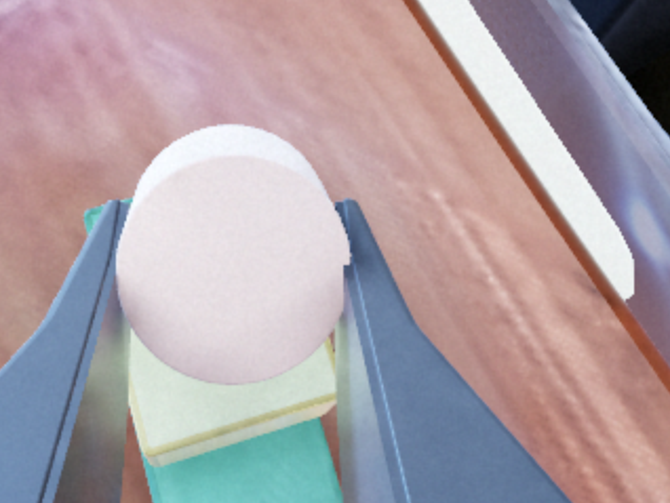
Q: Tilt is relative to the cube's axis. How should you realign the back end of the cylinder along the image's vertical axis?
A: Tilt it up
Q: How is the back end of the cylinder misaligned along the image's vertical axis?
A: Tilted down
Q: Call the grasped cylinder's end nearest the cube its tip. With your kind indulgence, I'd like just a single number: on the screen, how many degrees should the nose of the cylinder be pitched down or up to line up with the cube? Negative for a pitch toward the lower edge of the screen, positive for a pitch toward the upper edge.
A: -24°
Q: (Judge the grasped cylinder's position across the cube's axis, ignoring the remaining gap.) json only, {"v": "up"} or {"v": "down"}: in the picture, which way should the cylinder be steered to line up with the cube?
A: {"v": "down"}
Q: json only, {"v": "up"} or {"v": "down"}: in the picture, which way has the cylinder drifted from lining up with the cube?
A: {"v": "up"}
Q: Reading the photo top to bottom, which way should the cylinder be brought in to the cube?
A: Toward the bottom
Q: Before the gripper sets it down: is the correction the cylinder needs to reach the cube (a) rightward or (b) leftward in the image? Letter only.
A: b
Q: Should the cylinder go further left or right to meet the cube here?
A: left
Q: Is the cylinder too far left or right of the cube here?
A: right
